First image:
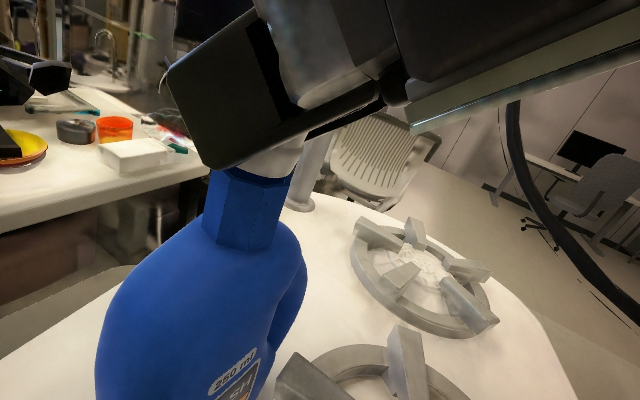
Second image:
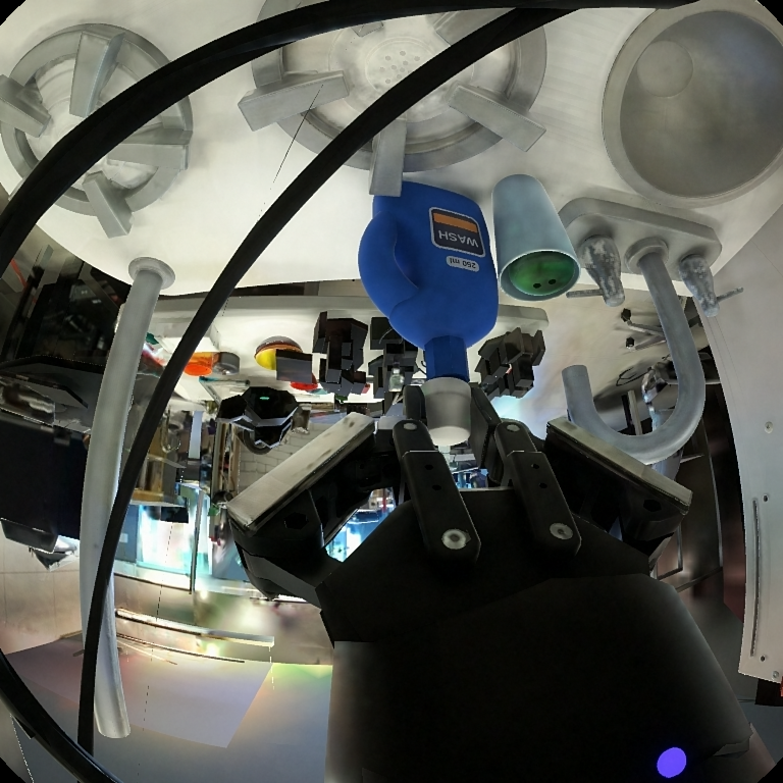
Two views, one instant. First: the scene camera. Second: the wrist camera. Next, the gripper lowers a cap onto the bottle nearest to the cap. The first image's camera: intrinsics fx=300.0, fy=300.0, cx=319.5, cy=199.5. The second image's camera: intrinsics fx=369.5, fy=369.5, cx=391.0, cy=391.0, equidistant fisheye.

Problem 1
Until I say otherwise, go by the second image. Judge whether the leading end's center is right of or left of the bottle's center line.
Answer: Left
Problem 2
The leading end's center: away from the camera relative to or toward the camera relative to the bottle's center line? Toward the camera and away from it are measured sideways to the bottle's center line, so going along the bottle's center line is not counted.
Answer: Away
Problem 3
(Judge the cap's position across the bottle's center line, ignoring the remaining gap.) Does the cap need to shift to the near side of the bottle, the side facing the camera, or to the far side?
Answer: near
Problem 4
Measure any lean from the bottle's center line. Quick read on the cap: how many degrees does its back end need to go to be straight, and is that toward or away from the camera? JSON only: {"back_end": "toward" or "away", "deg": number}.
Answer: {"back_end": "away", "deg": 12.1}
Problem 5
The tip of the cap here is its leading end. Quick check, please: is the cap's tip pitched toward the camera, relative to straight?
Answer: No
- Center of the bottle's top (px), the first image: (255, 168)
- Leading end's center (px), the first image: (247, 147)
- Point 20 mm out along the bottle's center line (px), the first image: (276, 88)
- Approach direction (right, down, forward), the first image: [-0.33, 0.84, 0.43]
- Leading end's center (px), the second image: (443, 392)
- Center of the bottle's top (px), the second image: (448, 381)
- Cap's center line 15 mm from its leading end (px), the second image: (445, 420)
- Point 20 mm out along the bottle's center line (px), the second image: (451, 423)
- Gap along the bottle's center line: 3 mm
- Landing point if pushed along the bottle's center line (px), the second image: (443, 385)
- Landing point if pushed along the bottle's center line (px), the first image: (244, 159)
